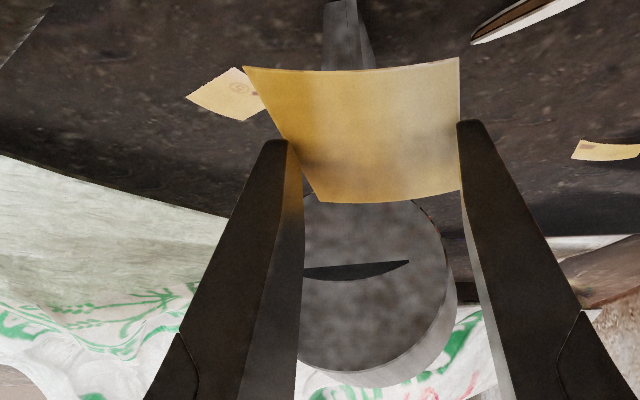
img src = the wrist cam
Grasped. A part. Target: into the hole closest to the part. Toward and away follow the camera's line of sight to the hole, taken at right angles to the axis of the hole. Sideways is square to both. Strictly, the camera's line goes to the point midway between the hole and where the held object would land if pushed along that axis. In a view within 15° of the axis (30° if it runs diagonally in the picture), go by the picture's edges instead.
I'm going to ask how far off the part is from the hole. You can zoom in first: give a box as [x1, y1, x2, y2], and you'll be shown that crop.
[250, 0, 640, 390]
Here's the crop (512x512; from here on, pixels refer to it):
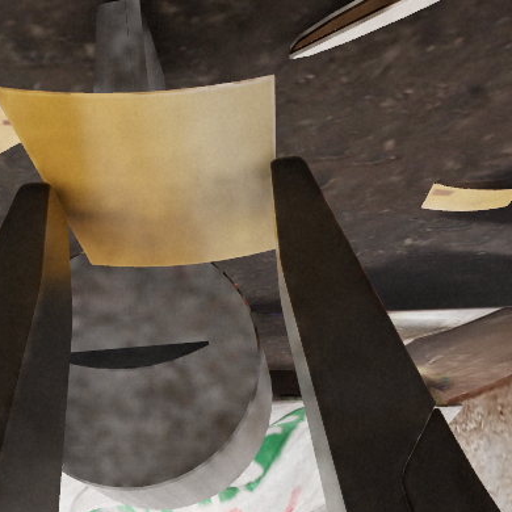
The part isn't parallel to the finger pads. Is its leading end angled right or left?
right
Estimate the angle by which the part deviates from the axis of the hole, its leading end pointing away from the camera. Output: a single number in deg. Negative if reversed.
-1
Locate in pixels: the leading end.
(184, 261)
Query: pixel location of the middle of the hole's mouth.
(129, 358)
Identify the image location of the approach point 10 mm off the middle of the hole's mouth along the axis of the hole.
(118, 344)
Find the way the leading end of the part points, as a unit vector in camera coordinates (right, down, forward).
[0.24, 0.37, 0.90]
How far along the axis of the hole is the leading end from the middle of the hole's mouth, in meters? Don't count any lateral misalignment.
0.0421 m
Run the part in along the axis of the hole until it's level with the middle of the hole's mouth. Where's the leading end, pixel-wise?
(217, 338)
